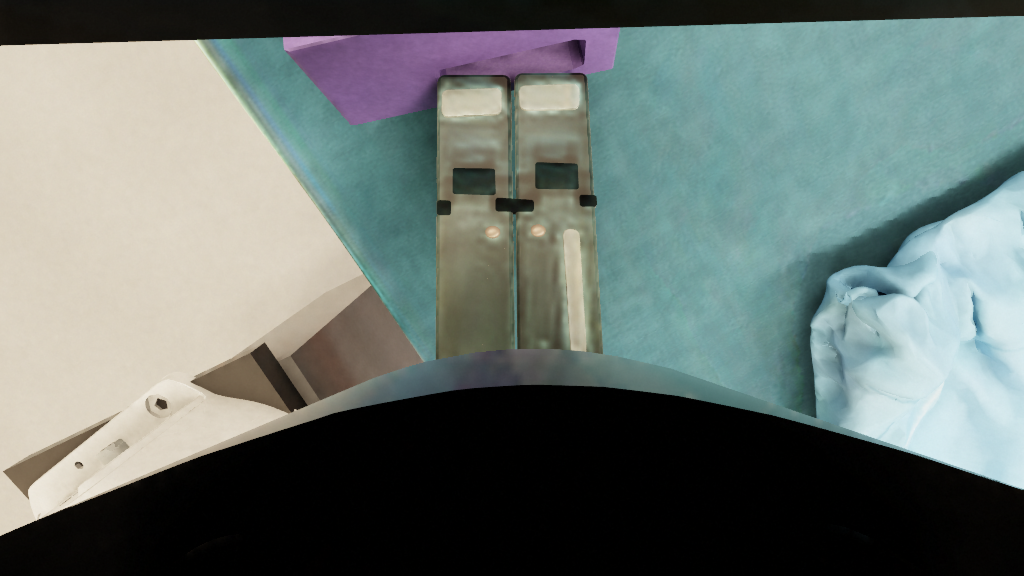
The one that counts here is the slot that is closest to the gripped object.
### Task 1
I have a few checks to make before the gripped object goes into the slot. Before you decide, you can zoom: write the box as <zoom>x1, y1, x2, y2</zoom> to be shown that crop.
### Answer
<zoom>260, 0, 740, 480</zoom>
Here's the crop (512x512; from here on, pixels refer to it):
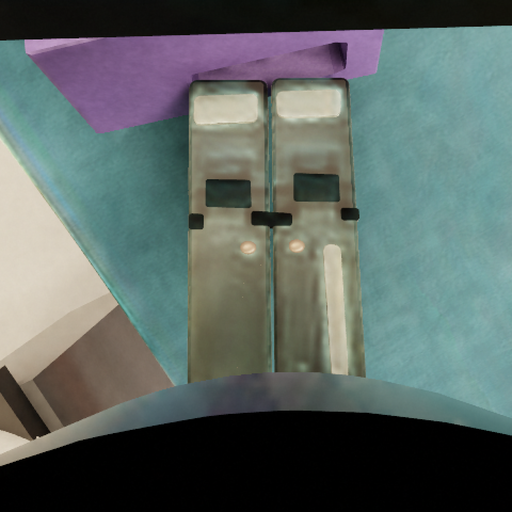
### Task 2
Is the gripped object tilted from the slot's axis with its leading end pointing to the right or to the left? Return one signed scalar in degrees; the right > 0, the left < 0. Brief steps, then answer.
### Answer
Leading end at [269, 89]
50 mm back along its center line: [270, 217]
If it were straight, that would be at [292, 215]
The difference has a component of 22.0 px to the left
At about 2.83 px/mm, that's 22.0 / 2.83 = 7.8 mm
Its back end leans asin(7.8 / 50) = 9° that way, so its leading end points to the right
So: 9
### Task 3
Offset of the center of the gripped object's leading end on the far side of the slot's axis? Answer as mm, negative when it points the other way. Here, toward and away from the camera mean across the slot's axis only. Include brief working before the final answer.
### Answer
Leading end at [269, 89], slot at [267, 73]
Gap along the axis ≈ 4.6 mm
Pushed straight in, it lands at [267, 78]
Its miss has a component of 4.0 px further from the camera
Scale that way ≈ 1.71 px/mm
Offset = 4.0 / 1.71 = 2.3 mm
So: 2.3
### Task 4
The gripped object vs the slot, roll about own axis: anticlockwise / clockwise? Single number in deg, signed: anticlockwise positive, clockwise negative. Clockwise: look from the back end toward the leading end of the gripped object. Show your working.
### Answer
Across its leading end, its midline runs from [193, 90] to [345, 87]
Matched to the slot, that would run from [195, 94] to [345, 83]
So it's rolled about 5° clockwise
So: -5
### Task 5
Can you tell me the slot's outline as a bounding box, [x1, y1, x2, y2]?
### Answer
[184, 39, 348, 104]
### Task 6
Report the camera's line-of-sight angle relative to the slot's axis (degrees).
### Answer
55 deg
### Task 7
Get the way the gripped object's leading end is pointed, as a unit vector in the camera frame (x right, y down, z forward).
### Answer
[-0.01, -0.98, 0.17]
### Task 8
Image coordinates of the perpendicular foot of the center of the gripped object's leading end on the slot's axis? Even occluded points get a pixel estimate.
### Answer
[270, 84]
